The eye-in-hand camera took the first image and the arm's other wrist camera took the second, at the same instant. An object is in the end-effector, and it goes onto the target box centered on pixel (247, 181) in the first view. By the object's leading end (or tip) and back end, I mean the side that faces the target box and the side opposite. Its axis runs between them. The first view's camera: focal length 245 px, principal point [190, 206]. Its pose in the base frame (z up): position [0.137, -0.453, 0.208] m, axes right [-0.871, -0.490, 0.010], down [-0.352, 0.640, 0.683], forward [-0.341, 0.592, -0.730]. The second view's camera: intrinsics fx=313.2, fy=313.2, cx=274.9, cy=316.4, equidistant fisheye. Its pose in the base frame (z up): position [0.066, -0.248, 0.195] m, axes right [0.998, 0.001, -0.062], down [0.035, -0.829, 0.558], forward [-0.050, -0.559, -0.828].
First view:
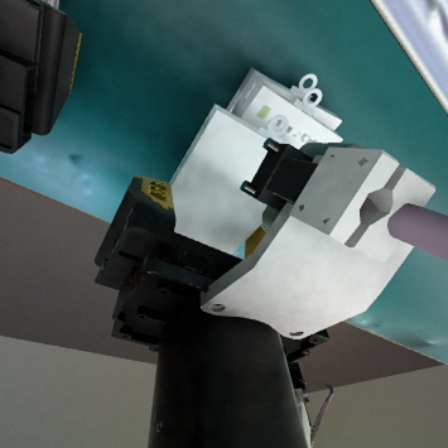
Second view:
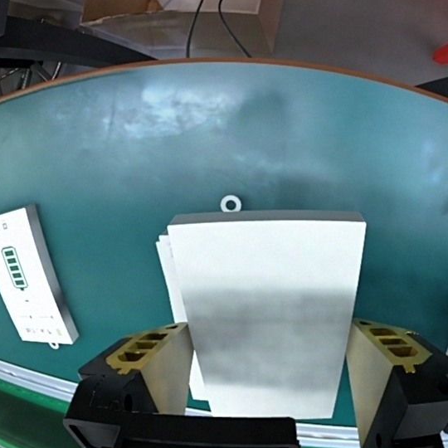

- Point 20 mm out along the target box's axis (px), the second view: [229, 355]
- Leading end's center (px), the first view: [212, 203]
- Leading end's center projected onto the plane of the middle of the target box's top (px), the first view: [210, 186]
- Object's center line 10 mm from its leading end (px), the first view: [213, 211]
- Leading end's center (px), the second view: [270, 330]
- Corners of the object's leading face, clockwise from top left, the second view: [175, 214], [359, 211], [329, 402], [215, 402]
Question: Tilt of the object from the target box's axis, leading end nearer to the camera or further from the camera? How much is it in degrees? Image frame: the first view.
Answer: Further, 6 degrees
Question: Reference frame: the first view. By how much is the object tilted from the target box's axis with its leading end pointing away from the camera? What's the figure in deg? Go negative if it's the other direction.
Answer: 6
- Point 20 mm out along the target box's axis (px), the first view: [251, 196]
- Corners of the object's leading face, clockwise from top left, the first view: [215, 103], [308, 158], [210, 265], [137, 238]
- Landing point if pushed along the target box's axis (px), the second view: [272, 309]
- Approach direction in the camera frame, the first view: [-0.01, -0.68, 0.73]
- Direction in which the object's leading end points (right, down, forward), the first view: [0.00, -0.61, 0.79]
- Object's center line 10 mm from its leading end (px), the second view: [269, 343]
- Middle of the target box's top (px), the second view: [234, 334]
